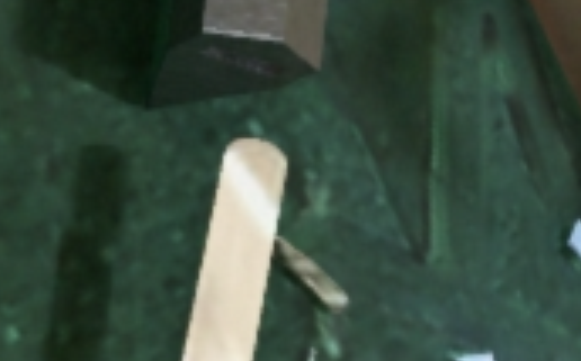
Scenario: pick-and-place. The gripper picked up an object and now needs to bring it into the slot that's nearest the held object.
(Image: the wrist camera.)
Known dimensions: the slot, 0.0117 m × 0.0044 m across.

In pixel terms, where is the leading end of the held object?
(259, 142)
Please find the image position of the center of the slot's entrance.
(243, 61)
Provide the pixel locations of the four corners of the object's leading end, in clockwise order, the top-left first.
(233, 133), (286, 146), (283, 150), (232, 138)
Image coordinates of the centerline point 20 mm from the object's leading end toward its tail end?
(231, 276)
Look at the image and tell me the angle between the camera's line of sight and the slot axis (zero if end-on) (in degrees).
69.5
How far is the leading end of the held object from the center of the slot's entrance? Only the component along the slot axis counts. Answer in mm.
10.4 mm
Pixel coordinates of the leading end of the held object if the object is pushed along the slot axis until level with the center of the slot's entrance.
(267, 72)
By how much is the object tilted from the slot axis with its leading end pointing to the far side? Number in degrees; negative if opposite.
+3.4
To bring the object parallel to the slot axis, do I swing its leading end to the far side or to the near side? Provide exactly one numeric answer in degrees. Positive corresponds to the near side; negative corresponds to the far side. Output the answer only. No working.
+3.4
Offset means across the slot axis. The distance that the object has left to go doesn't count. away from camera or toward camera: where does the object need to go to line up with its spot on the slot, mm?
toward camera, 3.0 mm
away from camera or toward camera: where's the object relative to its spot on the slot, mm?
away from camera, 3.0 mm
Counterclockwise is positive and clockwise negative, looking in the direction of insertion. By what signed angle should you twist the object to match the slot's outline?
-22.9°
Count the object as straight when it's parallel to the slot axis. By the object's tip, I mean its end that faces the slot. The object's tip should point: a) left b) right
a
